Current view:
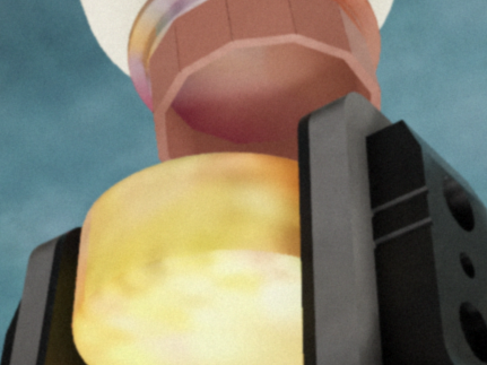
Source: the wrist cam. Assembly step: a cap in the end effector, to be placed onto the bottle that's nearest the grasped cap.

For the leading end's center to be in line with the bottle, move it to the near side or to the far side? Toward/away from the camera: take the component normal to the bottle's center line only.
Far side

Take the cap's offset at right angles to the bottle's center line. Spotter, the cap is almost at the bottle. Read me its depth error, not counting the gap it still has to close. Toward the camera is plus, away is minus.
+1 mm

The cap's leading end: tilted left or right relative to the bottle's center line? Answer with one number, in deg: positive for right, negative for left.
8.4

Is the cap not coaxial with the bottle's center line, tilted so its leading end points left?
No

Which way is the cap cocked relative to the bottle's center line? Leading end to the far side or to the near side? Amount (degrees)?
6.8 degrees to the near side

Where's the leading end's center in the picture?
(232, 236)

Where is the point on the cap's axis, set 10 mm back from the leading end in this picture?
(230, 303)

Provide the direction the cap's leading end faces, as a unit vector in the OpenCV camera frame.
[0.02, -0.73, 0.68]

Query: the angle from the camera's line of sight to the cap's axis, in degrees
54.8

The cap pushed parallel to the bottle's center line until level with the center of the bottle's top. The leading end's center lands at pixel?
(216, 127)

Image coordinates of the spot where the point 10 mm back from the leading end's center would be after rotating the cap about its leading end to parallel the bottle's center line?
(241, 296)

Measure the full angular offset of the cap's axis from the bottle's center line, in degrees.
10.8
